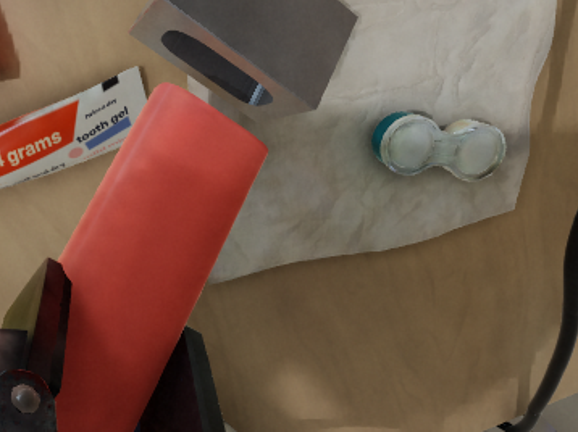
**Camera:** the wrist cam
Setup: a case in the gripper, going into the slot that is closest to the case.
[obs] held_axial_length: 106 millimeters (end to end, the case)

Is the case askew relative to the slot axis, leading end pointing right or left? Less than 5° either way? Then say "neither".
neither
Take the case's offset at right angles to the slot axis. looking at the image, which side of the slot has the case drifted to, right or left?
right
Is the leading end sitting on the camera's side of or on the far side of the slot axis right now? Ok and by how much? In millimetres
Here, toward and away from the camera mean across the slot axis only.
camera's side, 1.7 mm
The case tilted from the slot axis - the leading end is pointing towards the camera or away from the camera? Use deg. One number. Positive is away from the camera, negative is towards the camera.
7
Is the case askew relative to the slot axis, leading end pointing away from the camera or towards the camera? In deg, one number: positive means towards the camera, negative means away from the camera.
-7
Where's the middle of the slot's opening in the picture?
(217, 70)
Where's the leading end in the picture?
(212, 120)
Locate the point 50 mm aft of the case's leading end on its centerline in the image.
(136, 266)
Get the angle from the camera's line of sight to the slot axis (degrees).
66°
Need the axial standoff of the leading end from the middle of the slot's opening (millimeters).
17.3 mm
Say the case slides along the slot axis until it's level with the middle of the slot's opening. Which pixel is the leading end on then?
(235, 77)
